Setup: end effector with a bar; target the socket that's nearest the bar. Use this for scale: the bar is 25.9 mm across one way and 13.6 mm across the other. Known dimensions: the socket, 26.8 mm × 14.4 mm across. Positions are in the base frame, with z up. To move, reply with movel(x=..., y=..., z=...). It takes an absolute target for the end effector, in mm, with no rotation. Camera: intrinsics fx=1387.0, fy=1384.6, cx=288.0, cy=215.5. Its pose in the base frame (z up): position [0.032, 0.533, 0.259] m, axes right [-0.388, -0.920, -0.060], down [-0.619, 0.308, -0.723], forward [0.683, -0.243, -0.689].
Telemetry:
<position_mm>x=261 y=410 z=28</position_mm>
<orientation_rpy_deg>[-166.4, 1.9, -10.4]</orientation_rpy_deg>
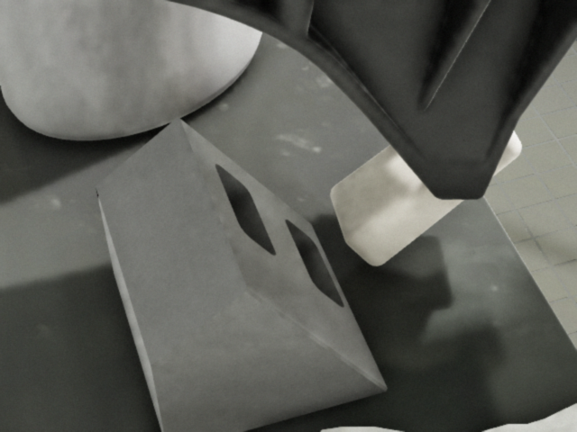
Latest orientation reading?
[-166.4, 1.9, -10.4]

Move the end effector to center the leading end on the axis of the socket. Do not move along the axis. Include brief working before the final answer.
Now at x=261 y=410 z=28
Move by x=-2 y=1 z=1
x: 261 - 2 = 259
y: 410 + 1 = 411
z: 28 + 1 = 29
Answer: movel(x=259, y=411, z=29)
